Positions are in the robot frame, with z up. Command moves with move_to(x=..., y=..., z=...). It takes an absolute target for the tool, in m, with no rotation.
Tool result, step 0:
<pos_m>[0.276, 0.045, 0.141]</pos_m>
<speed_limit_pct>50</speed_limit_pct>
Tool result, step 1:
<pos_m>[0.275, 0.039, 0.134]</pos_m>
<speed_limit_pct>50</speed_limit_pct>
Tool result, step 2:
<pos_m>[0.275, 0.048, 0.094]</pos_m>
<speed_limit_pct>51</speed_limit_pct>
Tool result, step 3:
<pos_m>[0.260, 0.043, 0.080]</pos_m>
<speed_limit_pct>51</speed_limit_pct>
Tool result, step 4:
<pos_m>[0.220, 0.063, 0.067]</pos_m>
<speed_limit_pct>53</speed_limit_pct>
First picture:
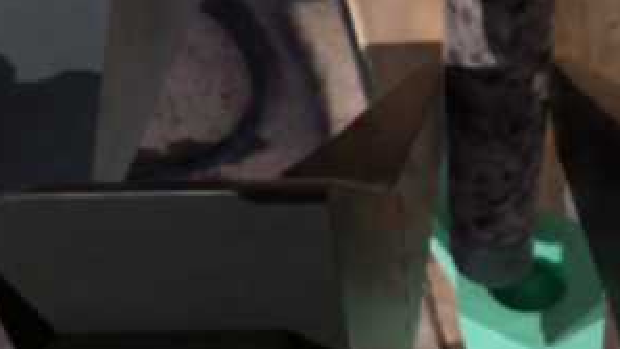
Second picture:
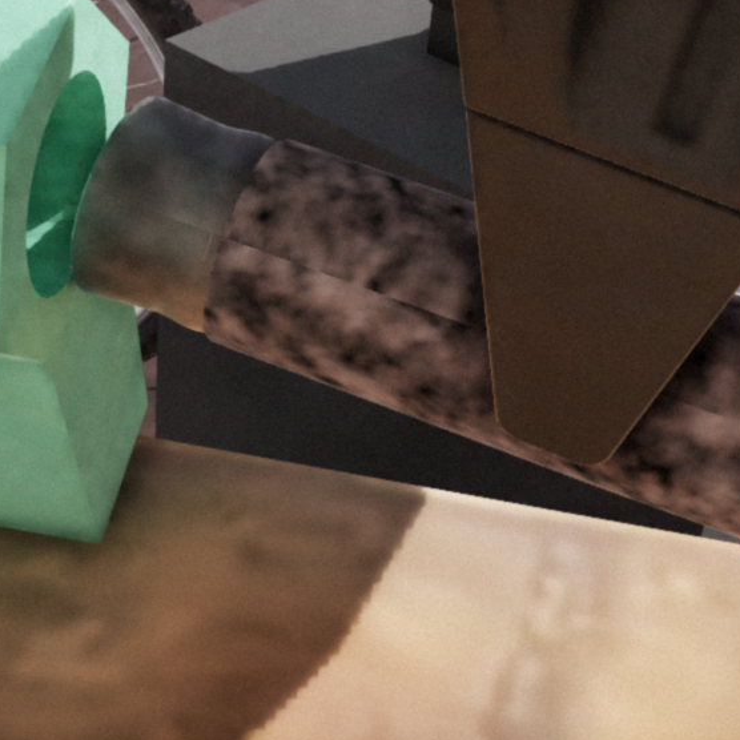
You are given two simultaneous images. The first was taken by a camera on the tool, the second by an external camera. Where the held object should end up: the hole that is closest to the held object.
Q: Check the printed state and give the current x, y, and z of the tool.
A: [0.220, 0.063, 0.067]

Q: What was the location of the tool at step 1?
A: [0.275, 0.039, 0.134]

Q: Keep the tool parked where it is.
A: move_to(x=0.220, y=0.063, z=0.067)

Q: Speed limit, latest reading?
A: 53%
